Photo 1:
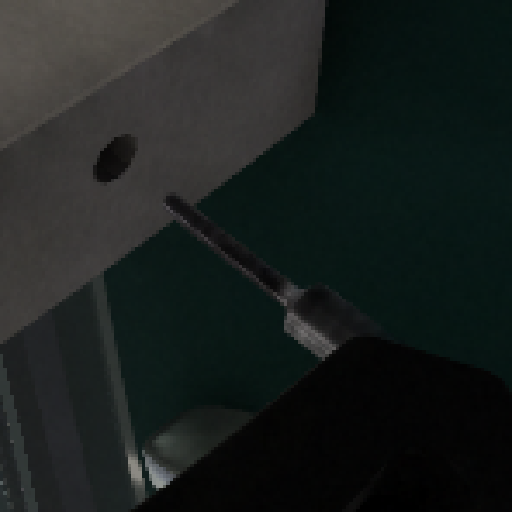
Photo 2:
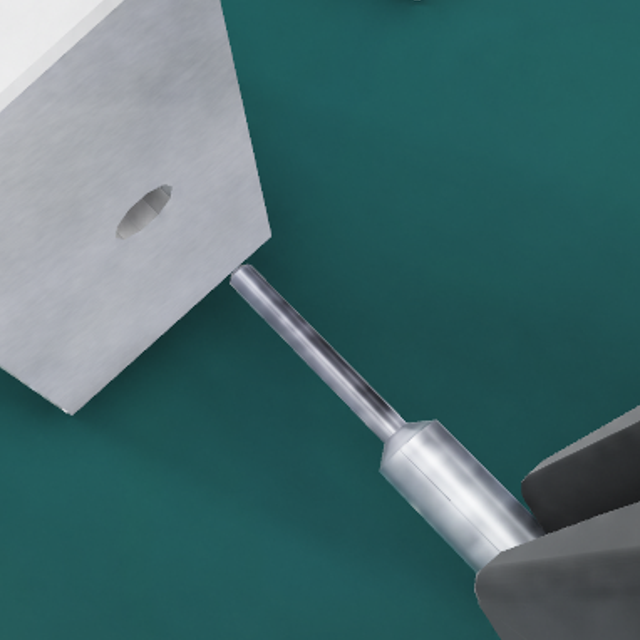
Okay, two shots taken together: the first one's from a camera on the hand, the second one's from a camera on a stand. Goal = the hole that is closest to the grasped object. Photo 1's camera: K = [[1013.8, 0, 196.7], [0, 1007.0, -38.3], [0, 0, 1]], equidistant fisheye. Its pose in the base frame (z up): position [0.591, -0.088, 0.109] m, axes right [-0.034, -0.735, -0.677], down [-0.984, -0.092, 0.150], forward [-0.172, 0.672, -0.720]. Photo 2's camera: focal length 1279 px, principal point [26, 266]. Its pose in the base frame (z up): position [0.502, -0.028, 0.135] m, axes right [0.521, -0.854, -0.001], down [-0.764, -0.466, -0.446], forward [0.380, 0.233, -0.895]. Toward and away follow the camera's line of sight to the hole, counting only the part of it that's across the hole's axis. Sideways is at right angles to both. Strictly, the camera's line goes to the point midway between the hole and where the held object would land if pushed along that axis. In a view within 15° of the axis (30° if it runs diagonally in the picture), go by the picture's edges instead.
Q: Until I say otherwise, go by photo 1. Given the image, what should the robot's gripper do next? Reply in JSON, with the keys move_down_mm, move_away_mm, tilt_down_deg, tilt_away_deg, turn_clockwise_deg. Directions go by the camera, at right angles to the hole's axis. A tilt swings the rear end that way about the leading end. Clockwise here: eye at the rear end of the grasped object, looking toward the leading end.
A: {"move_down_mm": 0.0, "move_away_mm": 2.4, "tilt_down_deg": -1, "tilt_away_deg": 0, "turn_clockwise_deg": 0}
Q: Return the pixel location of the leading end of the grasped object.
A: [166, 199]
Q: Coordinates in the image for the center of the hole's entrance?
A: [115, 158]
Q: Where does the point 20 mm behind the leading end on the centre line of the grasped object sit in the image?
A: [312, 312]
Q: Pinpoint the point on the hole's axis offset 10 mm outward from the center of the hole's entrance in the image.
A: [179, 208]
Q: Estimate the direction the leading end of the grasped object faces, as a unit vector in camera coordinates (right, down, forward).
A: [-0.69, -0.43, 0.58]
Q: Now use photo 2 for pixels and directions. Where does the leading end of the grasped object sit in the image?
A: [236, 270]
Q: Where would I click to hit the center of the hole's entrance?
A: [144, 212]
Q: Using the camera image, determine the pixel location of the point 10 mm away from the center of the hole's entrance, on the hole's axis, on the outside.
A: [224, 295]
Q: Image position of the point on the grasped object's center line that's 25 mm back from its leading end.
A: [466, 505]
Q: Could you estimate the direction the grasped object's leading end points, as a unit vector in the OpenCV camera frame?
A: [-0.62, -0.69, 0.36]
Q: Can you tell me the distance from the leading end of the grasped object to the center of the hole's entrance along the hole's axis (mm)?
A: 9.4 mm
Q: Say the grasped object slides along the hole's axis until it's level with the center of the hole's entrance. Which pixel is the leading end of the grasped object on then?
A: [159, 191]
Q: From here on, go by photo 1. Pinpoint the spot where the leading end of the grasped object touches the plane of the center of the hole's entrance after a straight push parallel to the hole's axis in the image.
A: [106, 151]
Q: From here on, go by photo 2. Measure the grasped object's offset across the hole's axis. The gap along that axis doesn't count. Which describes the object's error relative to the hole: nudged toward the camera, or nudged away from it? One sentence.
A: It's nudged toward the camera.
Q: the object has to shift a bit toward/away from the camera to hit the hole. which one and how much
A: away, 1.0 mm
